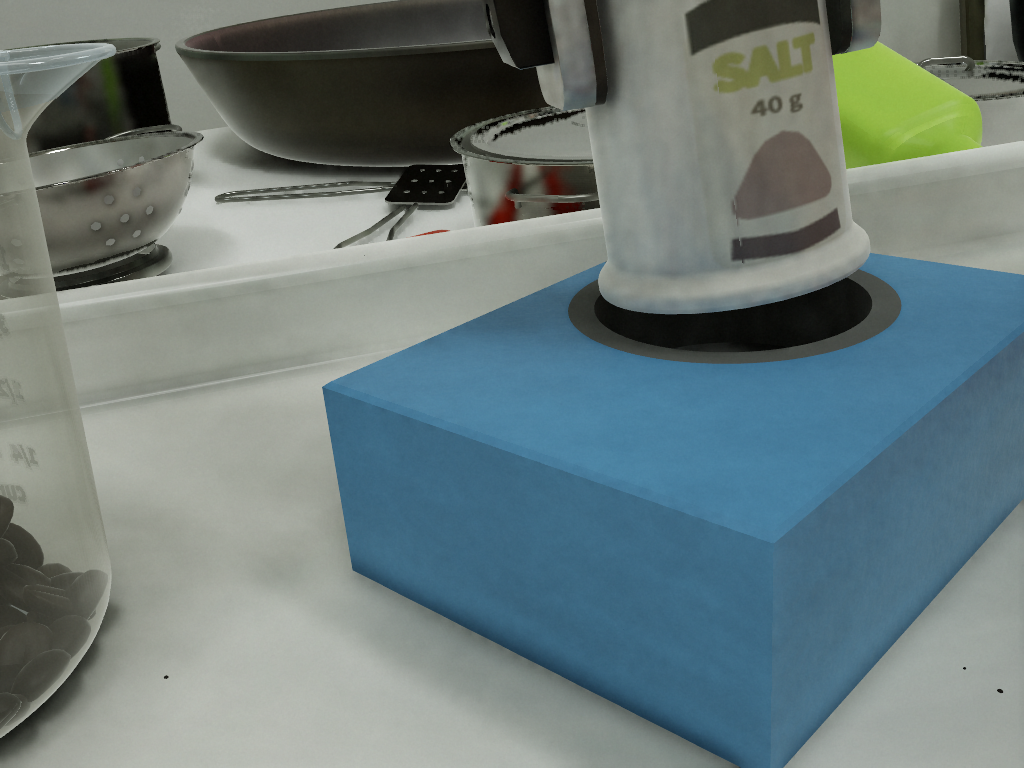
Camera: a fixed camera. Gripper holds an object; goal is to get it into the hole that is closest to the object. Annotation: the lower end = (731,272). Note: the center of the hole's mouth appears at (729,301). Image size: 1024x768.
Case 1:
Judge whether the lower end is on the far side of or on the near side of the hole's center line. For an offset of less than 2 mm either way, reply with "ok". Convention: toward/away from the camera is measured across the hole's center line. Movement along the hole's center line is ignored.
ok

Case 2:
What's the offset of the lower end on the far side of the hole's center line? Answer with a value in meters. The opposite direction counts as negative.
-0.0006

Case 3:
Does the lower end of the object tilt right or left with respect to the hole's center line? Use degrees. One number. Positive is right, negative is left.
7

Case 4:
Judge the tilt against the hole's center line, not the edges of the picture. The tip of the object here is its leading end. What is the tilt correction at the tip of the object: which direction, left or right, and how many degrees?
Left, 7°

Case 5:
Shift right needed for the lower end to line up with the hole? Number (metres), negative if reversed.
-0.0004

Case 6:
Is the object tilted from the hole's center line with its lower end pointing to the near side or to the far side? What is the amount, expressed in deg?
3° to the near side

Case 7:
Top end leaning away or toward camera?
away
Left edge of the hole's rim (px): (594,303)
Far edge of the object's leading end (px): (732,240)
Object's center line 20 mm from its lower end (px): (715,154)
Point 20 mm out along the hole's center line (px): (729,185)
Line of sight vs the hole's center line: 70°
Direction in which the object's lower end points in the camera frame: [0.20, 0.92, 0.33]
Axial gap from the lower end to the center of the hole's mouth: 0.0053 m
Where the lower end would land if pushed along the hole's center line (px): (731,302)
